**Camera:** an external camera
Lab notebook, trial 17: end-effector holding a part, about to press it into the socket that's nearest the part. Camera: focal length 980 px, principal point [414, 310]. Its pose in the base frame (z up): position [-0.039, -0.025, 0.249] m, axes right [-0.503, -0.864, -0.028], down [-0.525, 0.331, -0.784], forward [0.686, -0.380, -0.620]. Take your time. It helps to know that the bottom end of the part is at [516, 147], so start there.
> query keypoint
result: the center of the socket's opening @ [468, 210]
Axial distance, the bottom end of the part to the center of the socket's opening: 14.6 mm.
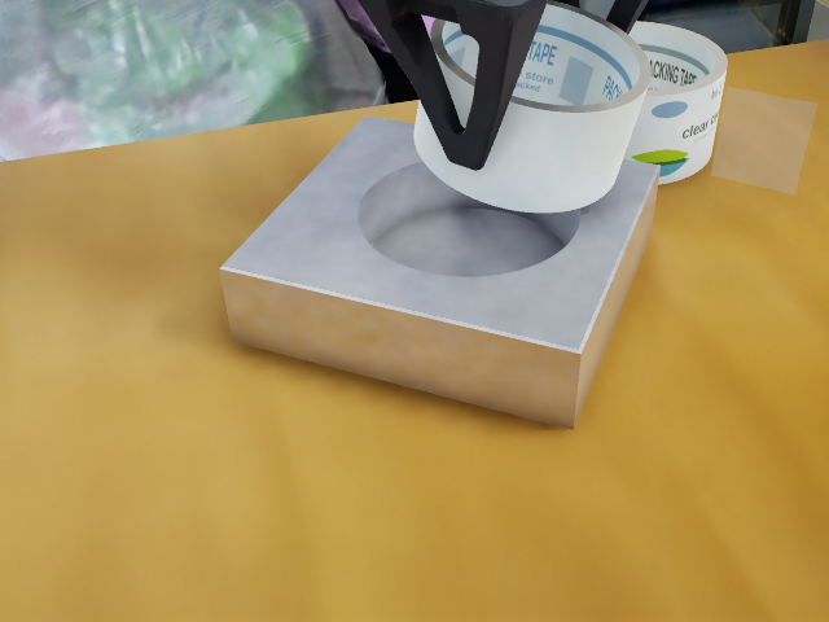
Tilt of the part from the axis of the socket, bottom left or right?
left
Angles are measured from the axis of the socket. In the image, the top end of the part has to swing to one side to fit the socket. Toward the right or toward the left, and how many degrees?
Toward the left, 10°
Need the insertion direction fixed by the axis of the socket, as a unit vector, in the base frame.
[0.00, 0.00, -1.00]
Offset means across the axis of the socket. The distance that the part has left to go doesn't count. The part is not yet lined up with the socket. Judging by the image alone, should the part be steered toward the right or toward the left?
Toward the left
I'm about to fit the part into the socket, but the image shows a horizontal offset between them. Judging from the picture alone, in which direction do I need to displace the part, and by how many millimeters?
Left, 18.8 mm.
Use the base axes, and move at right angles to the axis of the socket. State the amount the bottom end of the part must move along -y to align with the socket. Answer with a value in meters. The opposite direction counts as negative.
-0.0304
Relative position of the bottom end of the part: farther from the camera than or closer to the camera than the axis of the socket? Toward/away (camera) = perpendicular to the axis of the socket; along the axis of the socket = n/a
farther
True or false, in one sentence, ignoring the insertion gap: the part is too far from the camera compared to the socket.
True, it is too far from the camera.
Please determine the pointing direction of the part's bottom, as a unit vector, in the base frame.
[0.17, 0.09, -0.98]
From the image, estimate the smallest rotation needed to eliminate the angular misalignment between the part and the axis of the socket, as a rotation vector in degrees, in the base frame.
[-5, 10, 0]
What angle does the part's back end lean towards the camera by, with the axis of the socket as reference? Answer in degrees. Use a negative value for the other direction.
5
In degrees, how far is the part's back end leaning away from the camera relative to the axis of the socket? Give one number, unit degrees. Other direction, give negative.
-5
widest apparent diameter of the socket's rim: 223 px
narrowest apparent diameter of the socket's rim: 121 px
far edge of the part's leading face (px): [517, 92]
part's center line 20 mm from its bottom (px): [526, 105]
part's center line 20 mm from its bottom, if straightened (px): [518, 102]
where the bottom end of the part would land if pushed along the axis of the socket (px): [515, 177]
